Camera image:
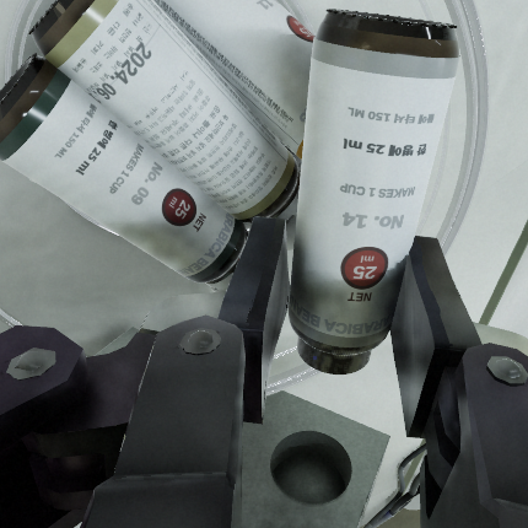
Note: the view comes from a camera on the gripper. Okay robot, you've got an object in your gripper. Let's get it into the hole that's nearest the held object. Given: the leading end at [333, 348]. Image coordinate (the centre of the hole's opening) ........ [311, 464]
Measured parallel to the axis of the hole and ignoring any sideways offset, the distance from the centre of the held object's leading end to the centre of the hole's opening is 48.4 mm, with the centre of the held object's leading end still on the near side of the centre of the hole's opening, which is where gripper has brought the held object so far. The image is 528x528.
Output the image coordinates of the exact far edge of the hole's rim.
[317, 431]
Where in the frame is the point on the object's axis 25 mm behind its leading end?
[349, 260]
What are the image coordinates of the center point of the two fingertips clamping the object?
[344, 267]
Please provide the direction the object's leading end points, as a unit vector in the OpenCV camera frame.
[-0.10, 0.83, 0.55]
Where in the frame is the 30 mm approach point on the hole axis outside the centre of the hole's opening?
[322, 398]
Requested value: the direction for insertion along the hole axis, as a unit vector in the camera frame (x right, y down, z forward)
[-0.10, 0.82, 0.57]
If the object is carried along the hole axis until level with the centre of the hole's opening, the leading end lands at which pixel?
[312, 465]
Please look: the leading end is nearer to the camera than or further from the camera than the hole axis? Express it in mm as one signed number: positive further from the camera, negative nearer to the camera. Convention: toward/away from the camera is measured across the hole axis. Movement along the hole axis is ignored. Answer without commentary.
0.0
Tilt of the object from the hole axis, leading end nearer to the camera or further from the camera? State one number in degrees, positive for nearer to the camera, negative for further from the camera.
+1
